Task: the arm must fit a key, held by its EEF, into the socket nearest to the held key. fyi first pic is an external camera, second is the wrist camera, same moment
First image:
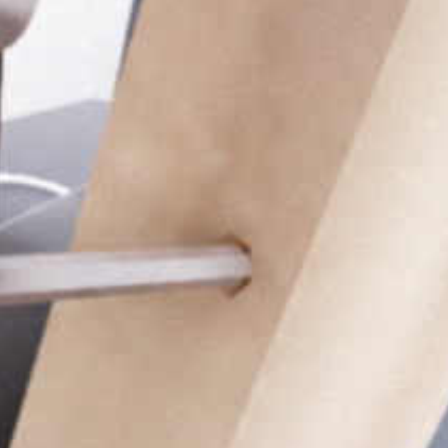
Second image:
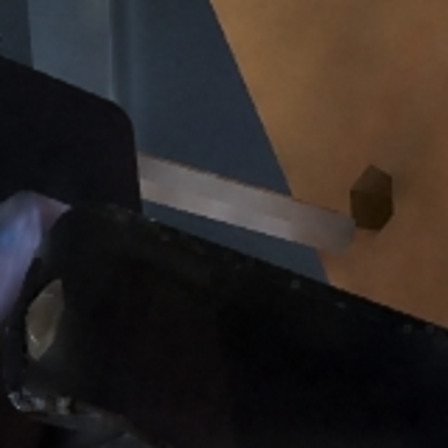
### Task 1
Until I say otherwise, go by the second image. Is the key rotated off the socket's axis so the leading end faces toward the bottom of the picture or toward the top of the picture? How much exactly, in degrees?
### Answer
Down, 6°

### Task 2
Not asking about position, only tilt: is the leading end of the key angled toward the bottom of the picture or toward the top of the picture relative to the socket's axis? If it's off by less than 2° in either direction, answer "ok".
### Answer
Down

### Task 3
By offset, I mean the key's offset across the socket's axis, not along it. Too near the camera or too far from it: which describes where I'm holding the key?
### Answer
Too far from it.

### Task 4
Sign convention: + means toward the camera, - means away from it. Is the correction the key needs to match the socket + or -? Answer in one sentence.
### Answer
The correction is +.

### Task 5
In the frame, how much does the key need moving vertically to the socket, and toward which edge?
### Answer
3.6 mm, toward the top edge

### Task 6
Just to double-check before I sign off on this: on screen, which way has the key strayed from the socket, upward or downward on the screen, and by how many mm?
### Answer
Downward, 3.6 mm

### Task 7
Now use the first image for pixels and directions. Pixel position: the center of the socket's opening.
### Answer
(229, 265)

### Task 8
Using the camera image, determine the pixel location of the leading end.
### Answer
(237, 265)

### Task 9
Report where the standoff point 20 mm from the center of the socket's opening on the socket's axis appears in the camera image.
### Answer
(84, 273)

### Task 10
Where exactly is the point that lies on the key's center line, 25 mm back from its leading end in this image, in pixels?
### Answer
(26, 278)

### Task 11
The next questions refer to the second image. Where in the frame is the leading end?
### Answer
(342, 233)

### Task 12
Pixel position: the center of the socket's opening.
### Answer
(371, 201)

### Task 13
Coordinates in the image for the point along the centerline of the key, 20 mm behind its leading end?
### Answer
(181, 186)

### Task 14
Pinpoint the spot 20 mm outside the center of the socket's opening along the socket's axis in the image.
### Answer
(207, 172)

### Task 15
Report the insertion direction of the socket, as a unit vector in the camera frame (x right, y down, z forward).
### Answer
[0.81, 0.21, 0.55]

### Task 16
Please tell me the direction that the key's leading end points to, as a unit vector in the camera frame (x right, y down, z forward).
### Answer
[0.78, 0.31, 0.54]

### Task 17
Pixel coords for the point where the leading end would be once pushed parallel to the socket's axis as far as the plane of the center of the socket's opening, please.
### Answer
(361, 236)

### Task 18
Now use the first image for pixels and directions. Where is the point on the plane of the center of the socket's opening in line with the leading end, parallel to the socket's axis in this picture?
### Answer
(252, 264)

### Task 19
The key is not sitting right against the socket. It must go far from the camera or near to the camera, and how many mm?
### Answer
Far from the camera, by 3.7 mm.
